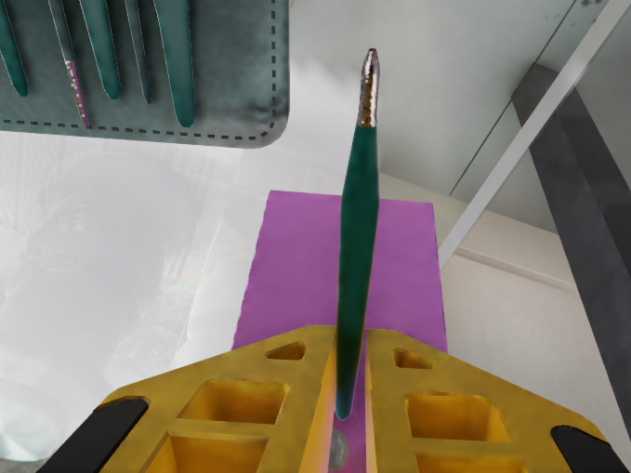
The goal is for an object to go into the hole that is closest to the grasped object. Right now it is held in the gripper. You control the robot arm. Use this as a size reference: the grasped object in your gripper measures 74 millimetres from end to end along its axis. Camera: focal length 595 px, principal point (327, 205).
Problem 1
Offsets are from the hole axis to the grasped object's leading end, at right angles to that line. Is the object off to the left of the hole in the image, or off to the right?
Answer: It's off to the right.

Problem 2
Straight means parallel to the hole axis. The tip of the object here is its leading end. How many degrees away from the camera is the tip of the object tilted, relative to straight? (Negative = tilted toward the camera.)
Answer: 1.5°

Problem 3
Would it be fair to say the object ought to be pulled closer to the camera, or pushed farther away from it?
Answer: pulled

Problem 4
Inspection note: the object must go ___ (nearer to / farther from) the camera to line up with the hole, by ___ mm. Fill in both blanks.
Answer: Nearer to, 2.1 mm
